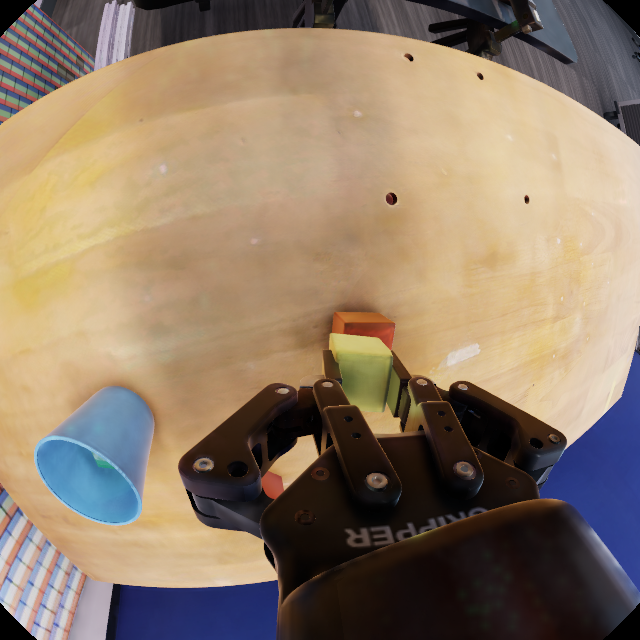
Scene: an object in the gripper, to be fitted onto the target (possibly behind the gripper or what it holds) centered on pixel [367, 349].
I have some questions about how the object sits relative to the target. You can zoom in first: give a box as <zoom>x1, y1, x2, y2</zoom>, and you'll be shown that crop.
<zoom>250, 260, 440, 450</zoom>
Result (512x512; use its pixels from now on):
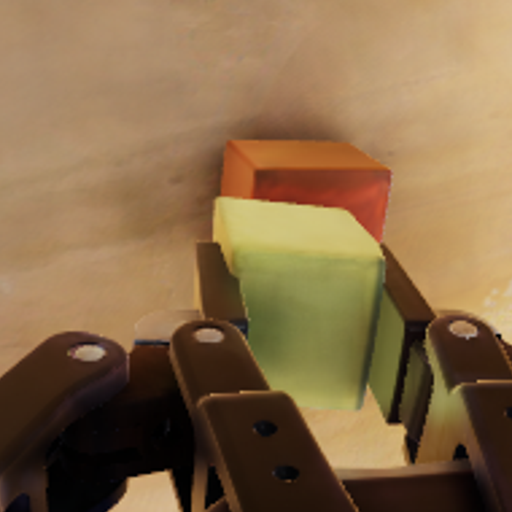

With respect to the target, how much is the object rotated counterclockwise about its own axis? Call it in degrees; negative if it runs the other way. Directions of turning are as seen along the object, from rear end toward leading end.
+2

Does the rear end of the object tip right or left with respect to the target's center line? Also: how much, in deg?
left, 15°

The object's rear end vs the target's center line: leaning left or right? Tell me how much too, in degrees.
left, 15°
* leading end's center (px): [276, 271]
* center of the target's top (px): [317, 241]
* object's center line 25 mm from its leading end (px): [284, 324]
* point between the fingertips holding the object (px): [286, 282]
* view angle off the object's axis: 25°
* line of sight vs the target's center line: 31°
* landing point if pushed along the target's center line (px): [254, 244]
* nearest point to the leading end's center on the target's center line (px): [343, 266]
